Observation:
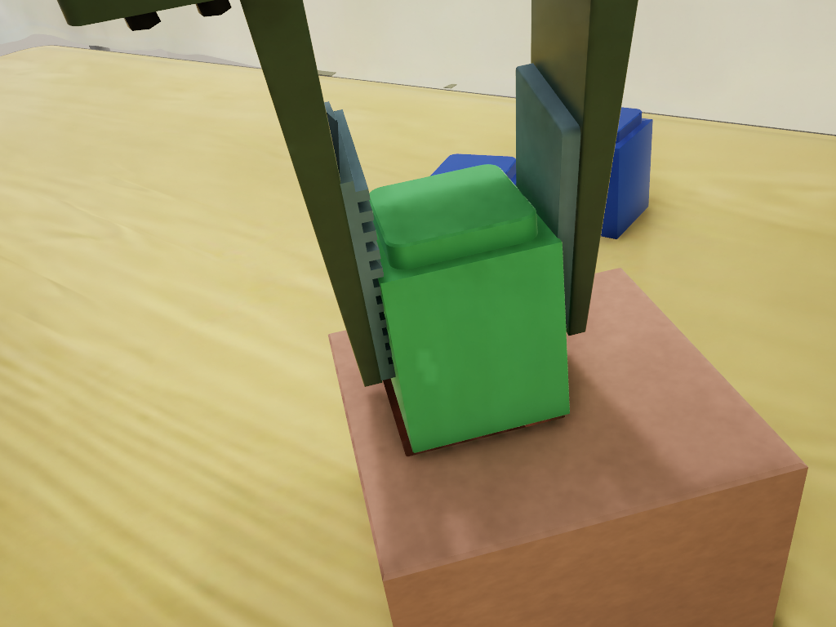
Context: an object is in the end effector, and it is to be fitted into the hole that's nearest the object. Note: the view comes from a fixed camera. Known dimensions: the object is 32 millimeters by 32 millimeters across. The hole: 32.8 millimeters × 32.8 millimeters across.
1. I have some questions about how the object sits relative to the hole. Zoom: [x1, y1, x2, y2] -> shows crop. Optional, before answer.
[260, 50, 690, 480]
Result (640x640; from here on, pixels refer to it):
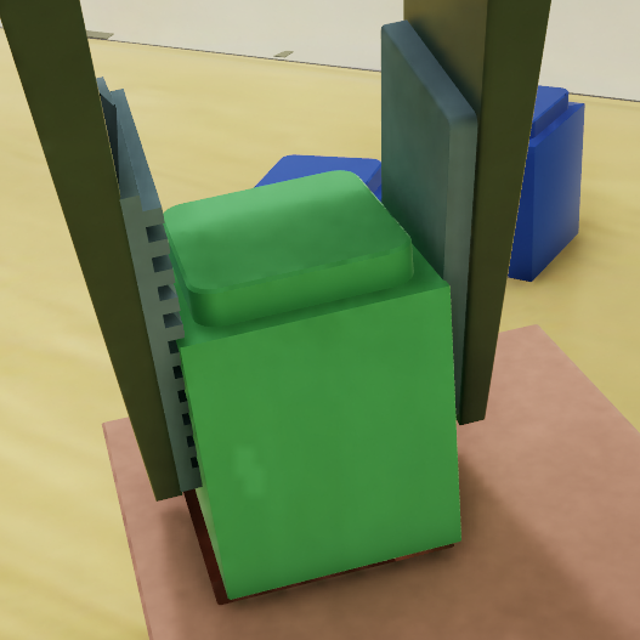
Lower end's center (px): (314, 500)
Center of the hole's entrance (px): (304, 501)
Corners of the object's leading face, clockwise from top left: (187, 464), (386, 416), (462, 542), (228, 601)
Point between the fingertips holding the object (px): (297, 392)
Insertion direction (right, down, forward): [0.12, 0.83, 0.55]
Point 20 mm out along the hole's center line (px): (291, 386)
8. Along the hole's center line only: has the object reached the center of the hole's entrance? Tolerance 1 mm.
Yes
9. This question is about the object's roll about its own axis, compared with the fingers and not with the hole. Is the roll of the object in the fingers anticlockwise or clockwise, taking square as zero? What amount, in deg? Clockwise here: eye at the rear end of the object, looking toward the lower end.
0°
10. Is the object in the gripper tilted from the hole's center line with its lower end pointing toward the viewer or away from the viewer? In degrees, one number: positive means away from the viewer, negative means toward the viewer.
-1
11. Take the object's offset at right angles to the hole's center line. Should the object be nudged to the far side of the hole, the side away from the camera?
Yes
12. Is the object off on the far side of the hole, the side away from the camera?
No
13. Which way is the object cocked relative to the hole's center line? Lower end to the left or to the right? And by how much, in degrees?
Right, 1°
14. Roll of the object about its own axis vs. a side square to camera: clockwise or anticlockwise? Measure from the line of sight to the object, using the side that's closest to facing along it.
Anticlockwise
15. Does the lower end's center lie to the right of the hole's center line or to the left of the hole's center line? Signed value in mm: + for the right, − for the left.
1
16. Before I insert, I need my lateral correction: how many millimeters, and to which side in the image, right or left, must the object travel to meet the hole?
1 mm, left
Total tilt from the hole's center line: 1°
